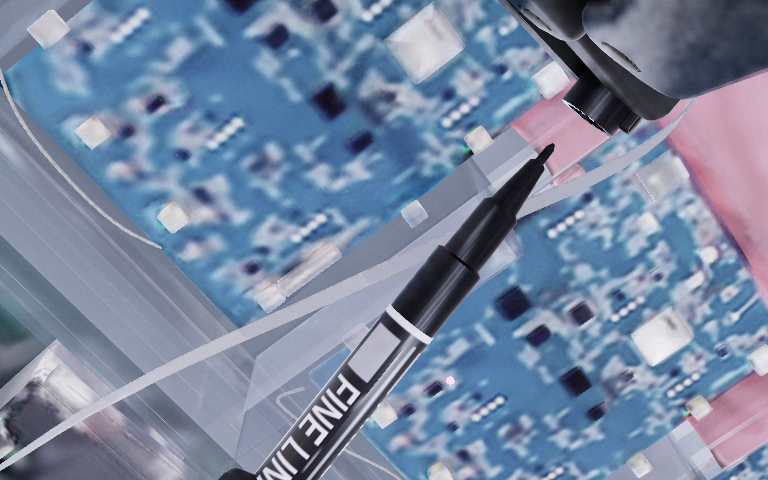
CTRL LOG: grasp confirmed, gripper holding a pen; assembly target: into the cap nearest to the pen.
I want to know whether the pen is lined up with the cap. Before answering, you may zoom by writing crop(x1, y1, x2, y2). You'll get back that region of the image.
crop(410, 70, 650, 310)
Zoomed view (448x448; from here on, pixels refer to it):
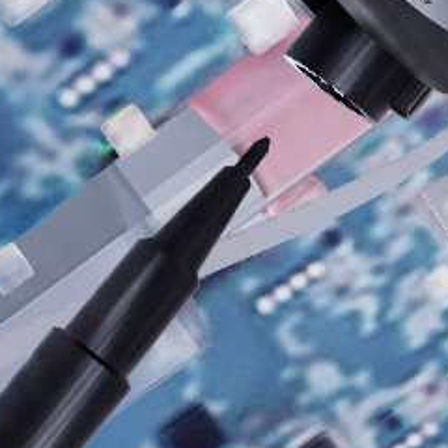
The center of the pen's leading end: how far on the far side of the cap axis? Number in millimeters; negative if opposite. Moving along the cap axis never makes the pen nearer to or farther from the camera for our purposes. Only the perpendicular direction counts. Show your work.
Leading end at (268, 138), cap at (330, 89)
Gap along the axis ≈ 7.0 mm
Pushed straight in, it lands at (316, 79)
Its miss has a component of 0.2 px away from the camera
Scale that way ≈ 0.97 px/mm
Offset = 0.2 / 0.97 = 0.2 mm
So: 0.2
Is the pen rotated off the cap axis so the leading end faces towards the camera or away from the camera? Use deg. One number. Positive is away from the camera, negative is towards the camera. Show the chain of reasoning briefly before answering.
If it were straight, the pen would be seen about 88° from end-on
It's seen about 79° from end-on
Its tail end leans 88 - 79 = 9° towards the camera, so its leading end points away from the camera
So: 9
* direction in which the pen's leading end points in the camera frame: [0.62, -0.78, -0.04]
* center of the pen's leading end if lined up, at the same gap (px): (281, 148)
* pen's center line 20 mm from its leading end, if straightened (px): (134, 302)
